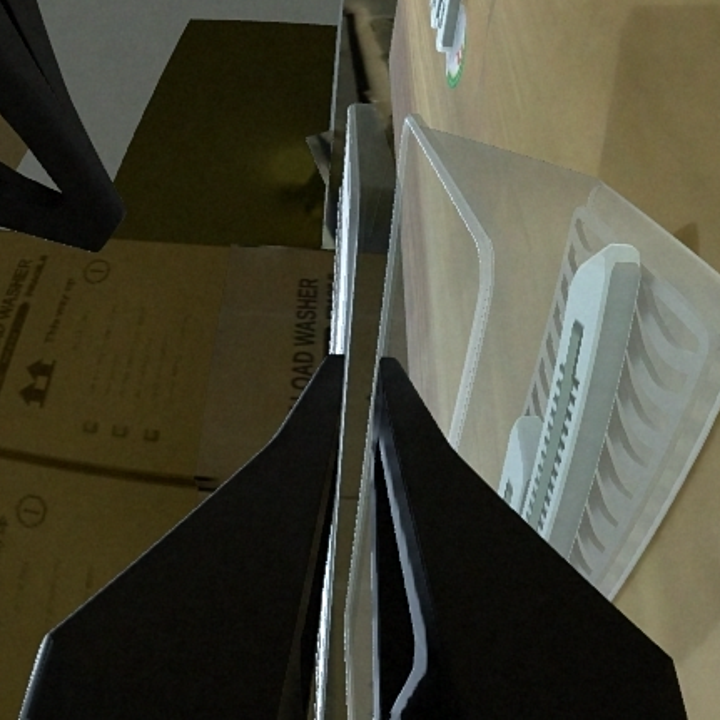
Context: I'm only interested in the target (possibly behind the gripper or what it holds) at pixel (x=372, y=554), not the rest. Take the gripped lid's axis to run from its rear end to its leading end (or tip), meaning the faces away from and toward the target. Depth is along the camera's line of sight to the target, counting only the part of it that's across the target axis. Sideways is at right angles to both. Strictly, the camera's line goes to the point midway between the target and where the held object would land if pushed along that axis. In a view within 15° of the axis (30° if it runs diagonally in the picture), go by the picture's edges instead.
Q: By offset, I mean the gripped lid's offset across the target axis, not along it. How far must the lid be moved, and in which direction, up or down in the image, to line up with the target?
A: 9.3 mm down

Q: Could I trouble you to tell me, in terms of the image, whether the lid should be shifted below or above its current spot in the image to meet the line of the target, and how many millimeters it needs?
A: Below, 9.3 mm
